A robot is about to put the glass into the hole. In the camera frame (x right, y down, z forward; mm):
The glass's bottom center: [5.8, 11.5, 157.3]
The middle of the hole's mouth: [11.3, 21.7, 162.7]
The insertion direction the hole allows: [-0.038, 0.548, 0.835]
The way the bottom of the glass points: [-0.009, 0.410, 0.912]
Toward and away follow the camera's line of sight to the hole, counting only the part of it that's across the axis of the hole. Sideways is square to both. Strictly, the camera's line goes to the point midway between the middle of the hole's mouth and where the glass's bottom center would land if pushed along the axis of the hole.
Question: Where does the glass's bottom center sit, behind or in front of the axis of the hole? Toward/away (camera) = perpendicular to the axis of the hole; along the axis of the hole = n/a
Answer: behind

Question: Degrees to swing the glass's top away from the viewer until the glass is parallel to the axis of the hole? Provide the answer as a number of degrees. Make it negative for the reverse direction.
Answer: 9

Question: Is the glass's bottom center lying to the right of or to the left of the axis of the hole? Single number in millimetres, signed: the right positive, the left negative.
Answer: -7
